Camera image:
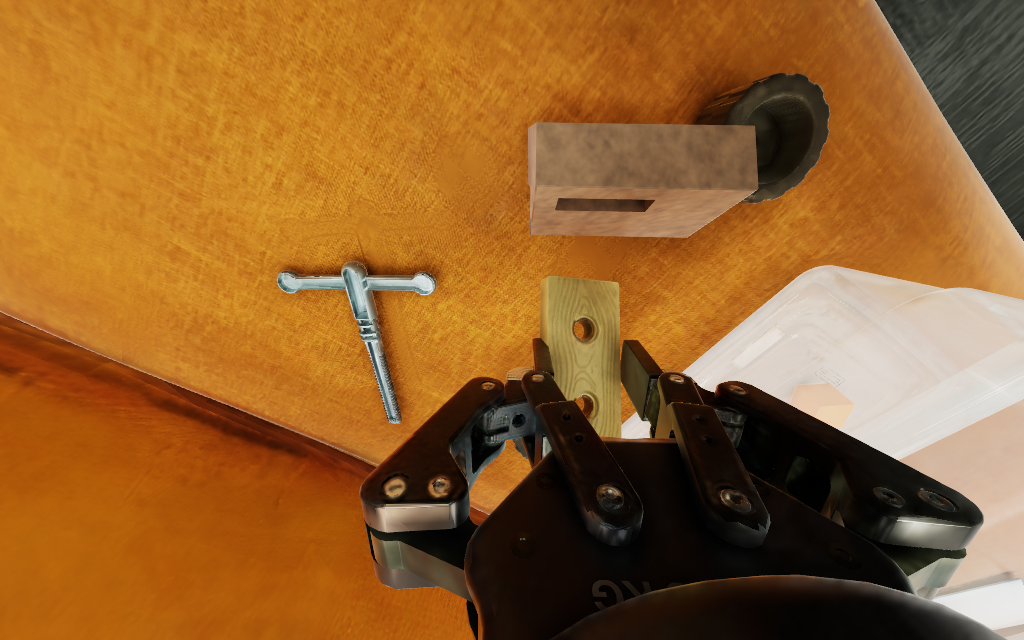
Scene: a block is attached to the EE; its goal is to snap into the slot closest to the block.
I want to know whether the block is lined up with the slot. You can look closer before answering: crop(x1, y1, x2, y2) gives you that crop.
crop(440, 130, 750, 440)
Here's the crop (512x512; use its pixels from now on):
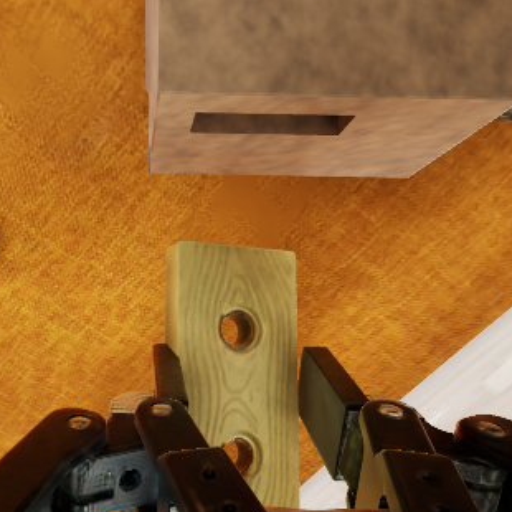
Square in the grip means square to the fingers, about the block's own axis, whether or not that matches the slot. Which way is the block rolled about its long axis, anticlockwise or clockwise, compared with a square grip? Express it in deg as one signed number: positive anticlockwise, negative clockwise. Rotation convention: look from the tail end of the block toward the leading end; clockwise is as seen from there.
-18
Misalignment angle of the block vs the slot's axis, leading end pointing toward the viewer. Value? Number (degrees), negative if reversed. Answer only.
-1
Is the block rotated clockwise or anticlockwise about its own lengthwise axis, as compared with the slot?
clockwise
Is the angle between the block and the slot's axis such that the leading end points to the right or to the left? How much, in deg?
0°
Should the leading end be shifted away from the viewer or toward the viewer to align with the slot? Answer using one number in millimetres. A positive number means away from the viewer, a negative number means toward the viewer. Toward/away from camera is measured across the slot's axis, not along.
-24.0
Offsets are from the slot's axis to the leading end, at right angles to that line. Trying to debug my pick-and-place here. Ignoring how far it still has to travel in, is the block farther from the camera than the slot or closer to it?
Farther
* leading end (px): [231, 249]
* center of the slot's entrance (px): [269, 124]
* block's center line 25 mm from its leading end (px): [231, 330]
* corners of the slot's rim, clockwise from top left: [195, 112], [356, 115], [338, 135], [189, 132]
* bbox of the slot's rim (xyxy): [189, 112, 356, 135]
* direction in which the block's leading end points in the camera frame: [0.02, -0.99, 0.12]
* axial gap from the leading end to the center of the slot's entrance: 28.1 mm
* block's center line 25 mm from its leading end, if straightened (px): [230, 330]
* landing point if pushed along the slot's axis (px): [231, 160]
